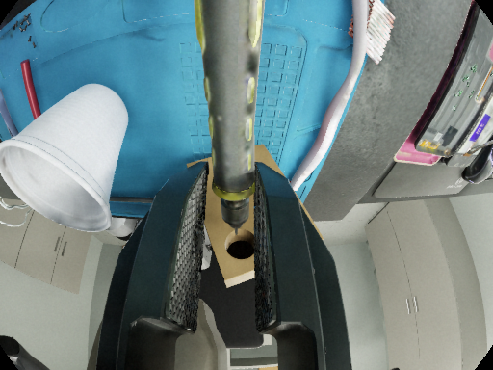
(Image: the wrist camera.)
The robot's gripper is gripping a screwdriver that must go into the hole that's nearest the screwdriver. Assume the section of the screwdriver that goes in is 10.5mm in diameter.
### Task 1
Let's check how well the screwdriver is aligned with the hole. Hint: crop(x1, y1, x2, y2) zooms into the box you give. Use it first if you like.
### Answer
crop(170, 170, 300, 300)
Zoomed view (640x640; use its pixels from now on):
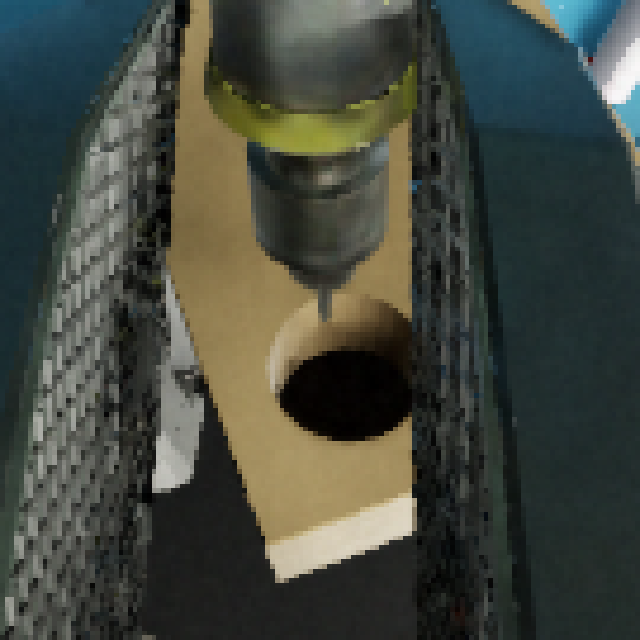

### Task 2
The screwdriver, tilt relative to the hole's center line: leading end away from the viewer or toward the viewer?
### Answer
Toward

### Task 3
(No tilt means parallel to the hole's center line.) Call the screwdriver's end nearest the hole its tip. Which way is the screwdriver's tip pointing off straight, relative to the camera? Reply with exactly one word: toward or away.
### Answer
toward

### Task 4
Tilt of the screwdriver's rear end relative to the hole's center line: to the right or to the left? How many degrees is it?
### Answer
Left, 1.4°
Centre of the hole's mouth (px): (348, 365)
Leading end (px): (325, 319)
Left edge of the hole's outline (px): (268, 364)
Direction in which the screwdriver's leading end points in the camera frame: [-0.01, 0.77, 0.64]
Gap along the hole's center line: 10.4 mm
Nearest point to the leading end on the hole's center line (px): (350, 324)
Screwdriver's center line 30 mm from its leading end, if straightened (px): (322, 127)
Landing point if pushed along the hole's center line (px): (325, 360)
